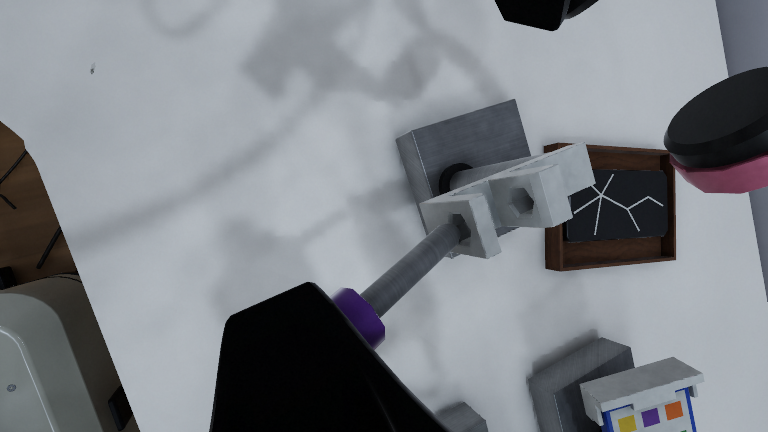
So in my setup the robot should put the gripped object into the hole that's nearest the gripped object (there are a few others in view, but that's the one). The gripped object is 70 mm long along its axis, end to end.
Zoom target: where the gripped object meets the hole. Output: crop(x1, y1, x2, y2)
crop(360, 160, 500, 300)
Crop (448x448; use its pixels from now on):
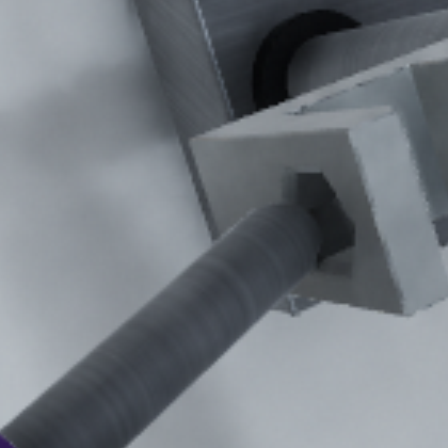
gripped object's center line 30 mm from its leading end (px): (80, 423)
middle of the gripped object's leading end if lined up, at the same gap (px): (300, 227)
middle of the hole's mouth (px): (316, 220)
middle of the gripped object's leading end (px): (298, 224)
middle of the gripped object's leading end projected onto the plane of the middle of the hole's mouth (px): (314, 217)

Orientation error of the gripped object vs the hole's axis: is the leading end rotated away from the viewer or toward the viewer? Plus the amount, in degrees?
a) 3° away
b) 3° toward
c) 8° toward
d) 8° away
d
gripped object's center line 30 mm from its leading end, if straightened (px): (18, 346)

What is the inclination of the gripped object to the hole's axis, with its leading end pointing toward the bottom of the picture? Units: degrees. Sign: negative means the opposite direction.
-15

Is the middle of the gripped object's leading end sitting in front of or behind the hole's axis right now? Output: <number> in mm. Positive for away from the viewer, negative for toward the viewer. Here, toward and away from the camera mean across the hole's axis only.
0
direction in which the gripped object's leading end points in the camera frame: [0.70, -0.53, 0.48]
